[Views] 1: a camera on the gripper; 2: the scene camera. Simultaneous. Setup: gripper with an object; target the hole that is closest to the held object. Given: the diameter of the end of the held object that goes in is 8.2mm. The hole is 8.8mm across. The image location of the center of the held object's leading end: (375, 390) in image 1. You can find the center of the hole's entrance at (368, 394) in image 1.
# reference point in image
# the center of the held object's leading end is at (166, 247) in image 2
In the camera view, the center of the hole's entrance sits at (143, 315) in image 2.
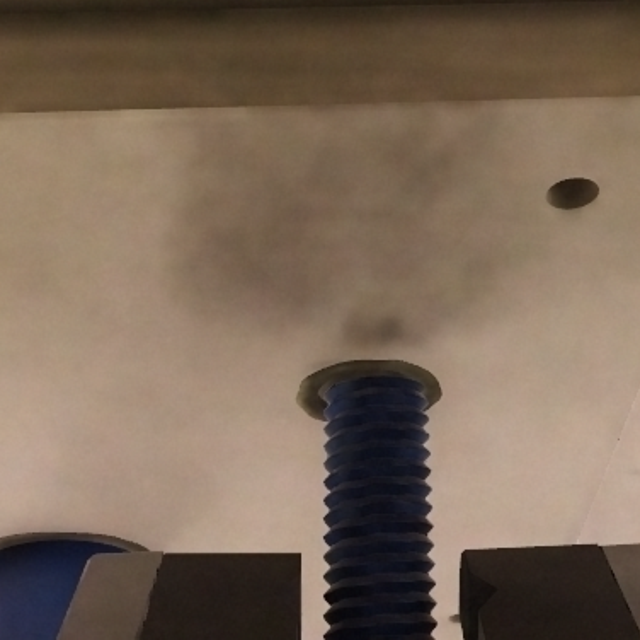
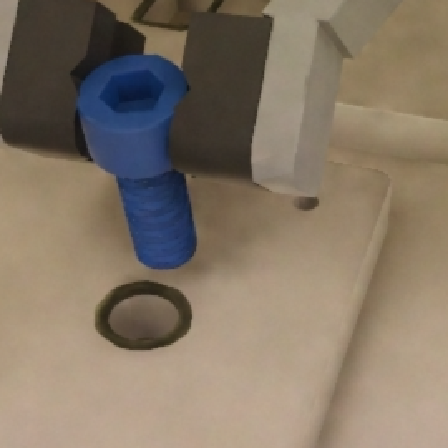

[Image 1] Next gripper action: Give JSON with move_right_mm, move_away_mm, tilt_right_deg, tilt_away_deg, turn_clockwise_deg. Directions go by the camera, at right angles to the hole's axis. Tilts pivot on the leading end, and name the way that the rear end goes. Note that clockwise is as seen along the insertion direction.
{"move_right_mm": -0.6, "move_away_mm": 8.7, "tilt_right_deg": 2, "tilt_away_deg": -11, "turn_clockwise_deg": 0}
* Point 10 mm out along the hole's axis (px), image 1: (375, 512)
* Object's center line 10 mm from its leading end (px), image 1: (379, 528)
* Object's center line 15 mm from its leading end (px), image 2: (149, 170)
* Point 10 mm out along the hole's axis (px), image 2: (138, 255)
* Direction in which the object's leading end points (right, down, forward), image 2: [0.09, 0.68, 0.72]
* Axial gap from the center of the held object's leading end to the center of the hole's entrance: 0.004 m
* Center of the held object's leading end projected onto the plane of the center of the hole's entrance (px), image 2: (168, 270)
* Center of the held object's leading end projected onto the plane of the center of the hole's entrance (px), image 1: (372, 344)

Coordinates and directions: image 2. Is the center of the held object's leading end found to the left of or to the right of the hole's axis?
Right
